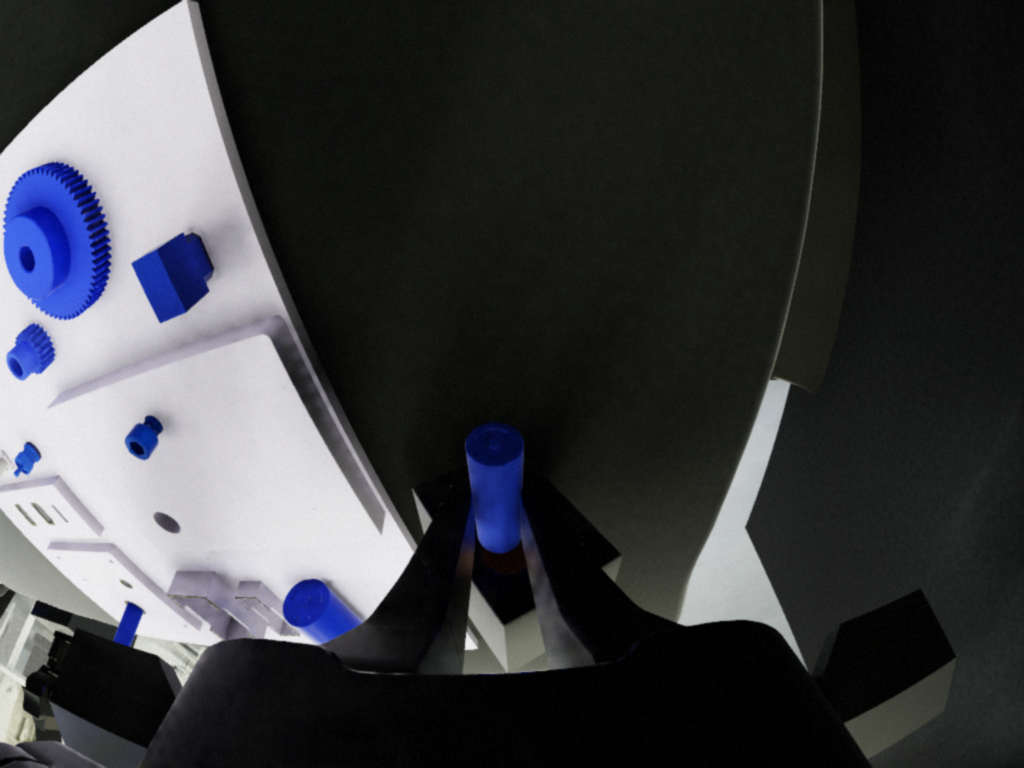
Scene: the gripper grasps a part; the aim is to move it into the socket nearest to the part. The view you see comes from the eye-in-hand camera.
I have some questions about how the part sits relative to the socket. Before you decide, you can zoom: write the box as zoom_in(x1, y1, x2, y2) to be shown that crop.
zoom_in(370, 380, 610, 620)
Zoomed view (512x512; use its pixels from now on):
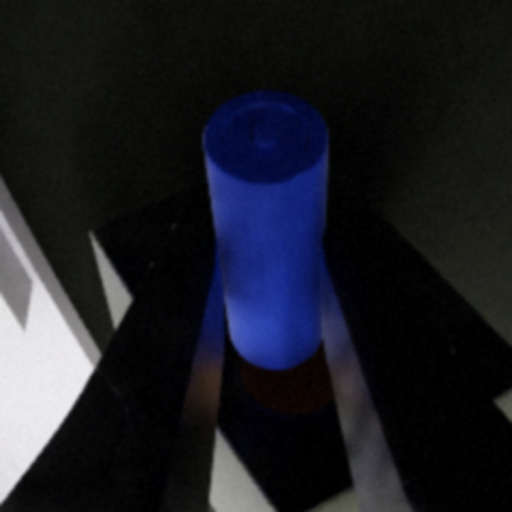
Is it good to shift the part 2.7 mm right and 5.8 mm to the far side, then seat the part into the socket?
Not yet. That move goes the wrong way. Tilt the part's tail end 9° to the far side, pivoting on its leading end. Move the part 2.7 mm right and 5.8 mm to the near side. Then push it straight in.
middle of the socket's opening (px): (295, 369)
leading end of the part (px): (276, 333)
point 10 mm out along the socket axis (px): (294, 332)
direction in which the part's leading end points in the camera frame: [0.00, 0.72, 0.69]
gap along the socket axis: 2.0 mm
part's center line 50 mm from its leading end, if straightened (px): (260, 90)
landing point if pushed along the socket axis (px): (276, 340)
